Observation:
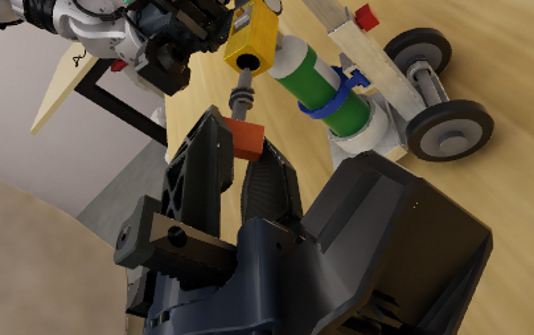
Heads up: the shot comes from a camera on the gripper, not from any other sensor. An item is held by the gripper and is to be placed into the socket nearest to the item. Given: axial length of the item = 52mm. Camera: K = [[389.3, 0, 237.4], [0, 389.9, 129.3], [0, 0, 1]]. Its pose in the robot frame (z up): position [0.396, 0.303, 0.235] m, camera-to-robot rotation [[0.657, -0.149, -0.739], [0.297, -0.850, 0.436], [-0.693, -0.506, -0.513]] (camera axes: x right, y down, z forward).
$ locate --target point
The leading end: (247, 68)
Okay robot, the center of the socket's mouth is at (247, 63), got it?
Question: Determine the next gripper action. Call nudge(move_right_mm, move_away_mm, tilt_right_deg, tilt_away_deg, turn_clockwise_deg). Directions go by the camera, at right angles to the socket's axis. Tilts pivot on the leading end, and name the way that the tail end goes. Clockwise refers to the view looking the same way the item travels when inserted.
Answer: nudge(-0.2, 1.9, 1, -1, 0)
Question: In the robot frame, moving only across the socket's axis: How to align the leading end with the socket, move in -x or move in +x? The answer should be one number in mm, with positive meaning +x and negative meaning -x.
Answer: -1.6
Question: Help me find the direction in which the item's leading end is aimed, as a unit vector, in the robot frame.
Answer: [-0.20, 0.98, 0.02]
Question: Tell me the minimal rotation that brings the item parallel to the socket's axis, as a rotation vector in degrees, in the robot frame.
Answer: [0, 0, 1]
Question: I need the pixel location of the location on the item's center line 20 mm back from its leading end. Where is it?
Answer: (241, 98)
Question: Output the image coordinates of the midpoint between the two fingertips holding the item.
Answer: (236, 123)
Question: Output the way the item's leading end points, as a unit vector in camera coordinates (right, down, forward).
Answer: [0.15, -0.81, 0.57]
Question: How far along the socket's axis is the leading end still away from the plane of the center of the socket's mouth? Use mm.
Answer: 6.1 mm
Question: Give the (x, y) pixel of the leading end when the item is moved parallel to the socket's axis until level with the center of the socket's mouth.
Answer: (248, 60)
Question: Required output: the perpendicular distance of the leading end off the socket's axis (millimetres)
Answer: 1.9
